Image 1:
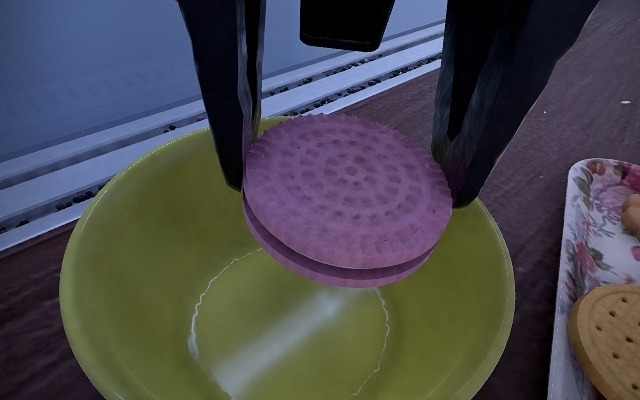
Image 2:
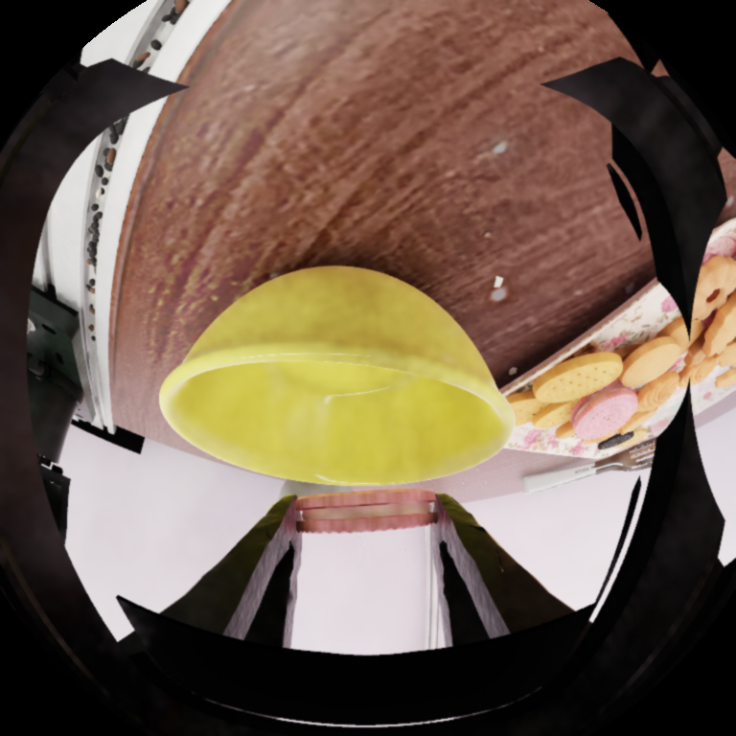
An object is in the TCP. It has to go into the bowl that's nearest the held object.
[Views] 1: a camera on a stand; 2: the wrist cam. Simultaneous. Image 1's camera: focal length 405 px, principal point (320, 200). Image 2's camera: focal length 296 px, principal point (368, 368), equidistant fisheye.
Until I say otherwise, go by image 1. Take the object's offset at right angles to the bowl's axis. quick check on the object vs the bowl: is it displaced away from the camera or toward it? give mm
toward the camera, 6.3 mm

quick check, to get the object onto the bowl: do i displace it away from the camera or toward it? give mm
away from the camera, 6.3 mm

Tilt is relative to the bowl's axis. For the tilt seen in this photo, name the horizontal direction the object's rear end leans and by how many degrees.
Right, 5°

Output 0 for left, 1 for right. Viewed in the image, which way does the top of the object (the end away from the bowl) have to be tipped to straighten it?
0

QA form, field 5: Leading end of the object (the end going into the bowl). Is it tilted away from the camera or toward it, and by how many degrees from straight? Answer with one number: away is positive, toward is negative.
3°

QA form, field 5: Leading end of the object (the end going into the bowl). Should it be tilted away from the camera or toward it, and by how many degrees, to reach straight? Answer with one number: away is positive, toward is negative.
-3°
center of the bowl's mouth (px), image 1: (297, 222)
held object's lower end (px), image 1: (341, 206)
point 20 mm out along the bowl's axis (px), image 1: (300, 164)
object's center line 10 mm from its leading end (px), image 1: (349, 175)
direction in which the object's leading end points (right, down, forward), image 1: [-0.16, 0.70, 0.69]
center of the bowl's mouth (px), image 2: (334, 455)
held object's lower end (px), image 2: (365, 497)
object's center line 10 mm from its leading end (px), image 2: (367, 526)
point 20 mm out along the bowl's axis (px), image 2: (330, 514)
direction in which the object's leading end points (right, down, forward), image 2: [-0.07, -0.86, 0.50]
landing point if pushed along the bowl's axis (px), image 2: (366, 461)
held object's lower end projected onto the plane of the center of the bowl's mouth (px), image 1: (335, 243)
